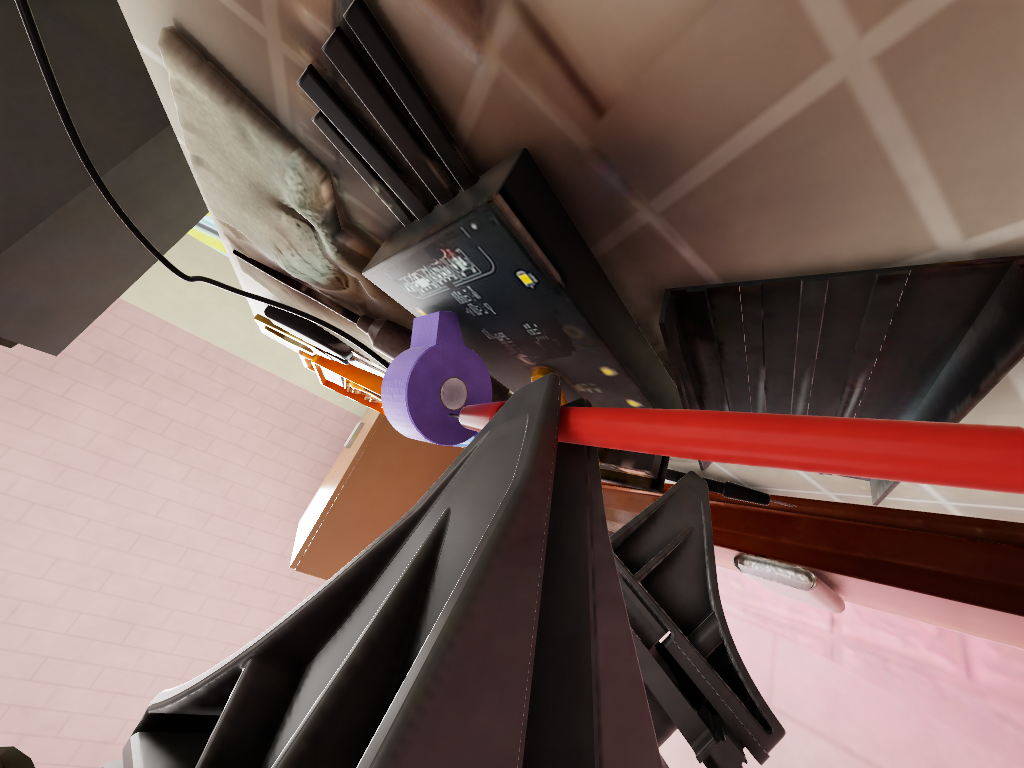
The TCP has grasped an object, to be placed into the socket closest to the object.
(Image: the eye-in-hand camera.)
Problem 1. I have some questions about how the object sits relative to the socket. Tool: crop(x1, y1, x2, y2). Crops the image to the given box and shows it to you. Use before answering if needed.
crop(390, 340, 540, 490)
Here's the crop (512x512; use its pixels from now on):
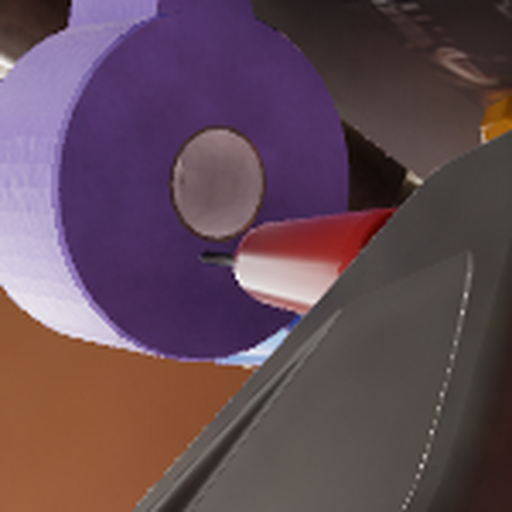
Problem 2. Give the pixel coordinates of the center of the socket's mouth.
(219, 183)
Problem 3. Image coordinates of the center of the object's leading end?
(200, 257)
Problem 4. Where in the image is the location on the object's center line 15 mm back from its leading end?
(273, 262)
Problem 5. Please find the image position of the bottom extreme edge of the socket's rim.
(214, 237)
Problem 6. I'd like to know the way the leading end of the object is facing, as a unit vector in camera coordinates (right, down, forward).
[-0.60, 0.04, 0.80]
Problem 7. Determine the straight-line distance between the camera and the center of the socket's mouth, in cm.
12.5 cm
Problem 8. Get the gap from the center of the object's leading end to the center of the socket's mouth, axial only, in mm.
1.8 mm
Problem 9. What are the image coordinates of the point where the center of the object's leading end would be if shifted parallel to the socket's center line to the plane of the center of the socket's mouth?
(190, 255)
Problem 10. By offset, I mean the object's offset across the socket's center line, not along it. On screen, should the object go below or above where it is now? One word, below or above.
above
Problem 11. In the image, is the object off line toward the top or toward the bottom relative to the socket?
Toward the bottom
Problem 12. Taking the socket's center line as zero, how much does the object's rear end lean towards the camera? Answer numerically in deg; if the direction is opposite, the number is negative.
8
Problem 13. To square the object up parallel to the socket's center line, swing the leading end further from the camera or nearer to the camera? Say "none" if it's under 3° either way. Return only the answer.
nearer
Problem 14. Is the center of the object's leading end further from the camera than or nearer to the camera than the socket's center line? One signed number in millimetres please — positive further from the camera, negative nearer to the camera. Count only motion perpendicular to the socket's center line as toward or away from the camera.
-2.8
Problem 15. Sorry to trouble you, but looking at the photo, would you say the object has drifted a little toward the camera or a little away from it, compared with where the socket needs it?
toward
